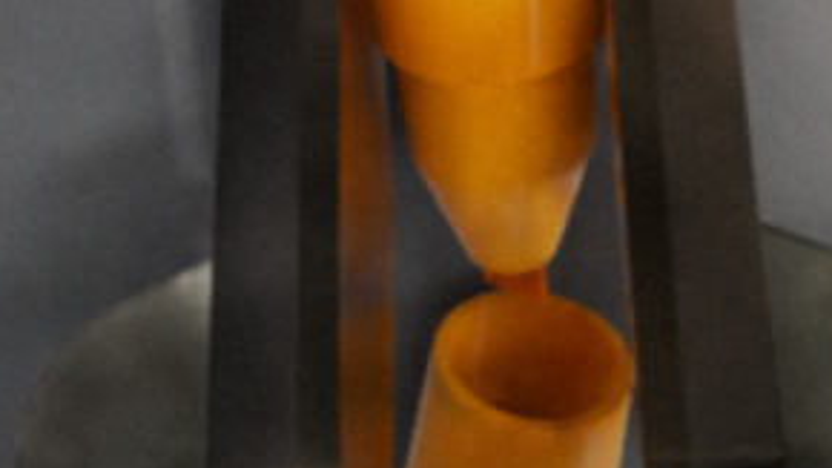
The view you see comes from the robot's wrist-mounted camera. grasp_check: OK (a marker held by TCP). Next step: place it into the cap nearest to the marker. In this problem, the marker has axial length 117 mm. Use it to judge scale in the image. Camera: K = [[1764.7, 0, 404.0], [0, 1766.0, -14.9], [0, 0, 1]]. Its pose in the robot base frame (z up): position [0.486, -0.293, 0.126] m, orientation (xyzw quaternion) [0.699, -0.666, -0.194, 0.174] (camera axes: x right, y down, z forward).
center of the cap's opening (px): (533, 356)
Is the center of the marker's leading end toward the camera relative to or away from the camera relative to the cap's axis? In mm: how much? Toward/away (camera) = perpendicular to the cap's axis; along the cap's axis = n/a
0 mm
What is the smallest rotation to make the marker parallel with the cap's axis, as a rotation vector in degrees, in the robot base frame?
[0, 1, -12]
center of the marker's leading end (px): (524, 294)
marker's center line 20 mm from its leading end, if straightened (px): (562, 84)
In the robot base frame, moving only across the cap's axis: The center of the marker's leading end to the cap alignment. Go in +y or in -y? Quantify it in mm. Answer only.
-y, 2 mm
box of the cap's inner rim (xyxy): [448, 297, 619, 420]
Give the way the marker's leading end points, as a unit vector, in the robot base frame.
[-0.99, -0.14, -0.05]
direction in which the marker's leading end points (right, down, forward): [0.11, 0.84, 0.54]
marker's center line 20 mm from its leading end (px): (504, 86)
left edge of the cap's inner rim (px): (448, 339)
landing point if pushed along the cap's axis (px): (514, 350)
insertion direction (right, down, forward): [-0.10, 0.84, 0.53]
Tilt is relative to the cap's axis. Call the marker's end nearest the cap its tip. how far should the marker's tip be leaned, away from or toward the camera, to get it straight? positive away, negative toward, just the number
-3°
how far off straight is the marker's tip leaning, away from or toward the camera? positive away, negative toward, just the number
+3°
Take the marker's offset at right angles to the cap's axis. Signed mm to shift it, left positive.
-2 mm
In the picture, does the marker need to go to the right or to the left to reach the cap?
It needs to go to the right.
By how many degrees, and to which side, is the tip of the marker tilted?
11° to the right
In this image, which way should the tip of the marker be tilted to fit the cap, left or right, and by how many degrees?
Left, 11 degrees
